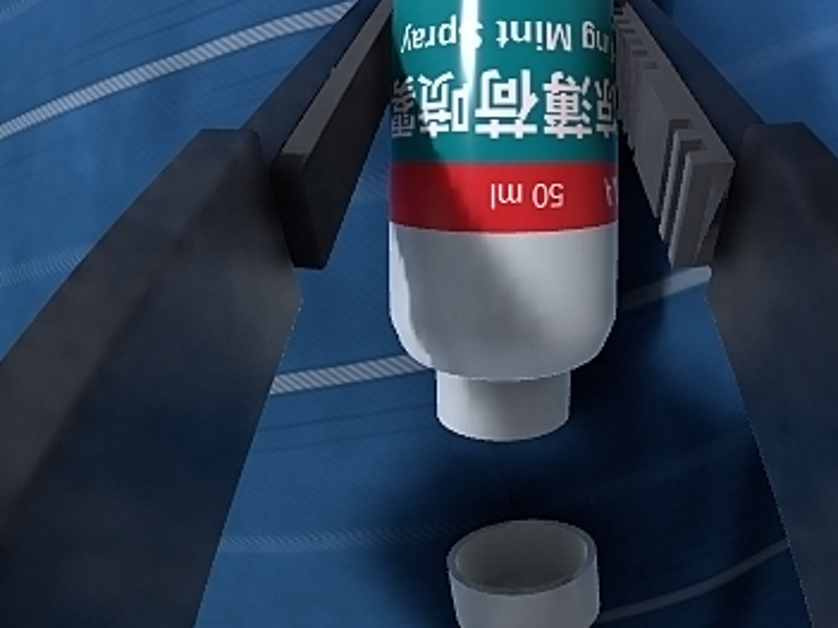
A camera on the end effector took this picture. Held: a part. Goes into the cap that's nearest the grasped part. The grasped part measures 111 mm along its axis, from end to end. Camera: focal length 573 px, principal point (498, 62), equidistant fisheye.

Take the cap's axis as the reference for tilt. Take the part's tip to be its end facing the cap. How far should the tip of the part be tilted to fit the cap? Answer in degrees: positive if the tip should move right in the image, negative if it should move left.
+6°
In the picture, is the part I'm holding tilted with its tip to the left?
Yes
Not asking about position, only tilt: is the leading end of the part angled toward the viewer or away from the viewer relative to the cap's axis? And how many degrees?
5° away
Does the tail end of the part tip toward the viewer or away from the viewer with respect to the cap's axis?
Toward
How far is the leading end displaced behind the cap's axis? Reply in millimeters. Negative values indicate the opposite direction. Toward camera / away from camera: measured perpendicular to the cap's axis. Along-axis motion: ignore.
+1.7
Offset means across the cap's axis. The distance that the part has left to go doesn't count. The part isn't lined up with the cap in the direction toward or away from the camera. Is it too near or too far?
Too far
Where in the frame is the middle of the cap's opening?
(521, 554)
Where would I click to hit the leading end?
(503, 411)
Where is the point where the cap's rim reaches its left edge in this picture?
(454, 559)
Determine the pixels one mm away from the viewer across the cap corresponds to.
3.0
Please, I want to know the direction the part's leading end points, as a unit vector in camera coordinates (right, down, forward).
[0.00, 0.99, -0.17]
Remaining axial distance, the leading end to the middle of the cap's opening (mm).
27.5 mm
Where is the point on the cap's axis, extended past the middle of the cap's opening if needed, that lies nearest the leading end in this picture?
(505, 415)
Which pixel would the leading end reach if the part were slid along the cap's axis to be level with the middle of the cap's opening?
(519, 549)
